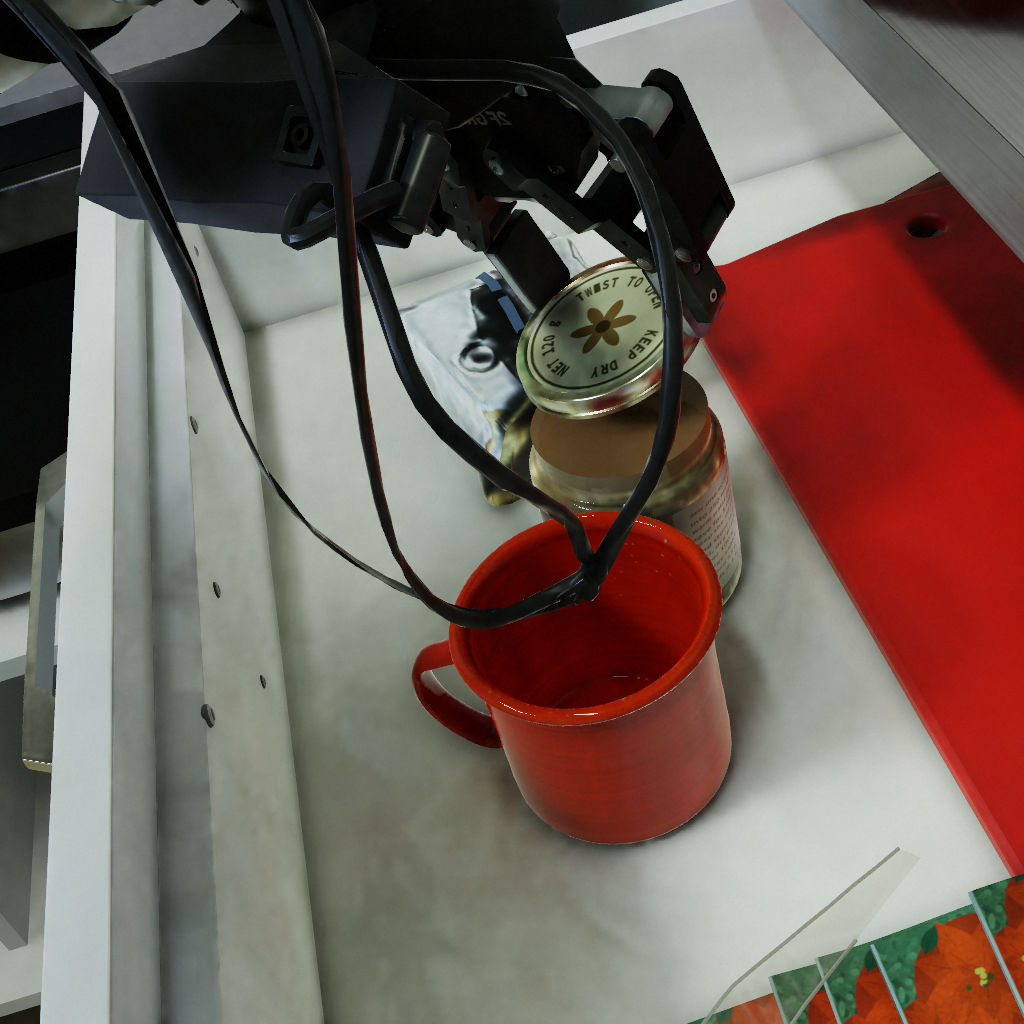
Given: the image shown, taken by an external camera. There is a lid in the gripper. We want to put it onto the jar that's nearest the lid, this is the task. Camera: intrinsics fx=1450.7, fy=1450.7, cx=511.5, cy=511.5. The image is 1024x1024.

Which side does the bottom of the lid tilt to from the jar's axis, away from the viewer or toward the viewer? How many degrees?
away, 4°

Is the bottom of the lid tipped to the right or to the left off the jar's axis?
right

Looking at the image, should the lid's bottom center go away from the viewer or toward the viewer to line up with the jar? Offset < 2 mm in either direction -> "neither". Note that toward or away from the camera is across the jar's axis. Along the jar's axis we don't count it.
toward
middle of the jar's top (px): (618, 416)
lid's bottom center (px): (612, 341)
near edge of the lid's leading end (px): (628, 408)
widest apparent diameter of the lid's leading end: 202 px
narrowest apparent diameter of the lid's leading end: 126 px
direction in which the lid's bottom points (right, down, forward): [0.46, 0.58, 0.67]
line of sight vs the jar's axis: 51°

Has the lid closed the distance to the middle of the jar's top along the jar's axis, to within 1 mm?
no
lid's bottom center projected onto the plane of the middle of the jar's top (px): (622, 392)
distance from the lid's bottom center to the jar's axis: 14.1 mm
